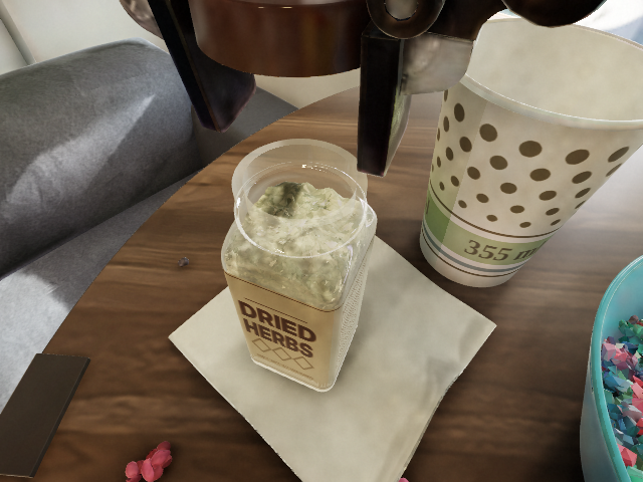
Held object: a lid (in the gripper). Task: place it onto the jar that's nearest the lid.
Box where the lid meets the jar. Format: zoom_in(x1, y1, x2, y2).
zoom_in(60, 0, 440, 380)
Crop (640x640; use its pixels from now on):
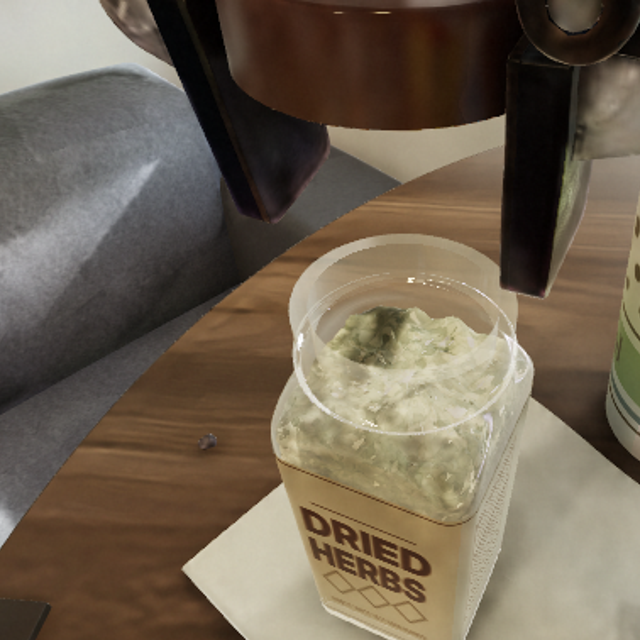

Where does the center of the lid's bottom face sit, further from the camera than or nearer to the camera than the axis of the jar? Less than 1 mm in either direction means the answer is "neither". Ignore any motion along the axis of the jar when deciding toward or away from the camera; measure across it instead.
Further

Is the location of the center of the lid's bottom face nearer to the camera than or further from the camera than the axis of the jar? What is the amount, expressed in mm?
Further, 11.7 mm

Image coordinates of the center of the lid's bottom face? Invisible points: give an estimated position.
[397, 54]

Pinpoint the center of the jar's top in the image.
[403, 300]

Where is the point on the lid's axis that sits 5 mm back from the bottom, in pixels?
[395, 13]

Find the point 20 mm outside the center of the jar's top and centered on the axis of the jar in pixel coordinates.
[400, 191]

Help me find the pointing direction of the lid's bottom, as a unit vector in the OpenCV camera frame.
[-0.02, 0.65, 0.76]

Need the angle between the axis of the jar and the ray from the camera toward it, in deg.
50°

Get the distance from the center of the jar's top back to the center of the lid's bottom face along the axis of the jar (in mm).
33.6 mm

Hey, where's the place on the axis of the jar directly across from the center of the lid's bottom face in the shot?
[396, 92]

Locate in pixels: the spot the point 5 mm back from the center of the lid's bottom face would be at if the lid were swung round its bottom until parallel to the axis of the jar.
[396, 13]

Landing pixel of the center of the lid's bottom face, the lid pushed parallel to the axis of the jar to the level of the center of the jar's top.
[403, 257]
